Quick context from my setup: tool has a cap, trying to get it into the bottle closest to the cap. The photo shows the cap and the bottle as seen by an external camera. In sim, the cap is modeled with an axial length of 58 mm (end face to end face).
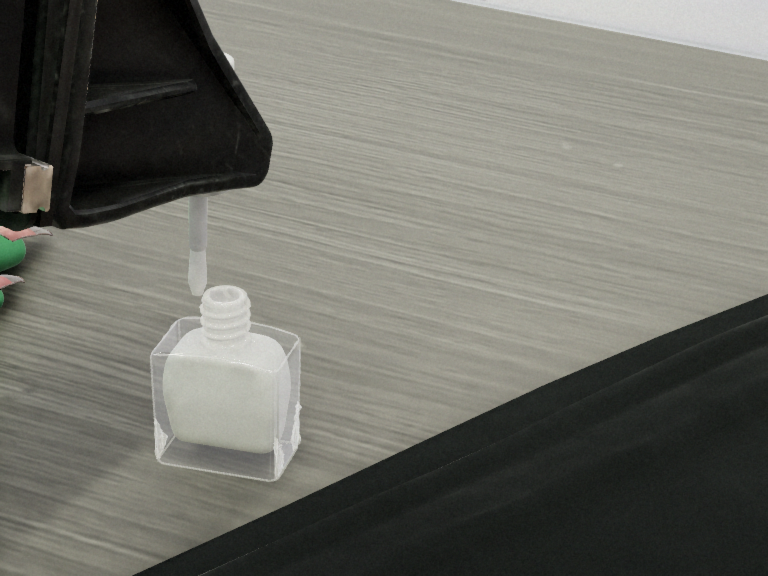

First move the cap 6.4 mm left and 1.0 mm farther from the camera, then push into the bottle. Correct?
Not yet. That move goes the wrong way. Tilt the cap's top 4° closer to the camera, pivoting on its leading end. Move the cap 6.4 mm right and 1.0 mm farther from the camera. Then push it straight in.
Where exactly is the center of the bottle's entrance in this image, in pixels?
(224, 294)
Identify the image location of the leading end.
(197, 294)
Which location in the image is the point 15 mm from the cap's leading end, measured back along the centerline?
(197, 234)
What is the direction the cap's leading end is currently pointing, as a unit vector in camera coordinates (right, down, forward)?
[-0.04, 0.92, 0.39]
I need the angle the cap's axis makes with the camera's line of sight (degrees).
67
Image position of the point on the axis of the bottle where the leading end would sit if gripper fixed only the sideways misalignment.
(224, 291)
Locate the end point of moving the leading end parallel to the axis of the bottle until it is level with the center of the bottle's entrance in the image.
(197, 297)
